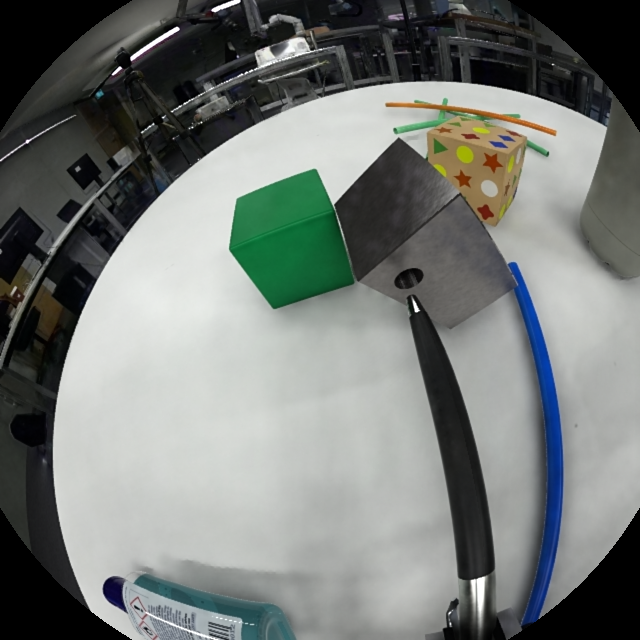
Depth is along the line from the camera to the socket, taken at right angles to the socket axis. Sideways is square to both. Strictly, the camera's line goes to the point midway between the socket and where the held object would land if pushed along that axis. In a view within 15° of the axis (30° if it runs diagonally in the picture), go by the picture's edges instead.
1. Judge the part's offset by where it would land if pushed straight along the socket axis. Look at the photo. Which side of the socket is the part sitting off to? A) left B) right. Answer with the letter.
A

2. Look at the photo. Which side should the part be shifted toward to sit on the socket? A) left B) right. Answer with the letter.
B
